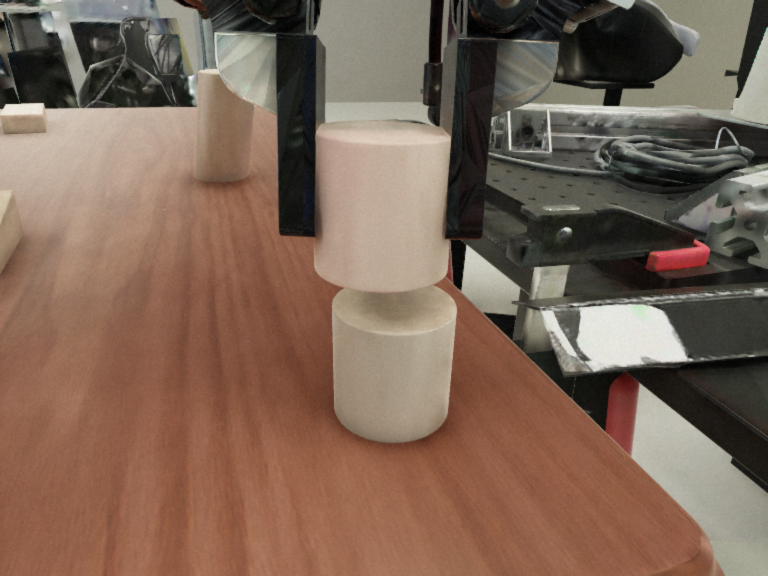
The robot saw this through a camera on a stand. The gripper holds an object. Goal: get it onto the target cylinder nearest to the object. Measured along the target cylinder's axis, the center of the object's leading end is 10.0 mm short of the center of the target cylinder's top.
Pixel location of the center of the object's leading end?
(381, 267)

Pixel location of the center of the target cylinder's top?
(394, 302)

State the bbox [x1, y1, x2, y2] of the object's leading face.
[314, 245, 447, 294]

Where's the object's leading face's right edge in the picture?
(447, 269)

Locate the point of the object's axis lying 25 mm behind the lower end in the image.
(385, 151)

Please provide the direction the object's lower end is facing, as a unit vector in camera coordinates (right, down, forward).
[-0.03, 0.92, 0.40]

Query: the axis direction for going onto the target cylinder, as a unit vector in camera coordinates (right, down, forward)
[-0.03, 0.90, 0.43]

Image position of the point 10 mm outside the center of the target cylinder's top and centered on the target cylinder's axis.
(396, 262)

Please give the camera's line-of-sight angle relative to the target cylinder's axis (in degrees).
63°

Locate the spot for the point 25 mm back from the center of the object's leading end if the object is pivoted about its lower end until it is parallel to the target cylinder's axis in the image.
(384, 152)

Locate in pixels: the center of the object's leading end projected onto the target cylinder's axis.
(396, 262)

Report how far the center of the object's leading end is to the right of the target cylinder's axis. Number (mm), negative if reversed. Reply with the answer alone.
-3

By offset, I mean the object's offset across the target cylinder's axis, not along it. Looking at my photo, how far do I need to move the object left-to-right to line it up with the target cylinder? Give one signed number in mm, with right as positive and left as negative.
+3 mm

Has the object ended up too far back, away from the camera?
No

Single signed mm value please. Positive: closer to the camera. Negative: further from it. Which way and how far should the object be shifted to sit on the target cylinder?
-3

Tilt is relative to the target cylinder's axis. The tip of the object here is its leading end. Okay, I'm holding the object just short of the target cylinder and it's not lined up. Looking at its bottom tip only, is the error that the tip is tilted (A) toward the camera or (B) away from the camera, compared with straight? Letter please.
A

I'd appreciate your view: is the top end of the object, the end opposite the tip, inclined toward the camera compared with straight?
No
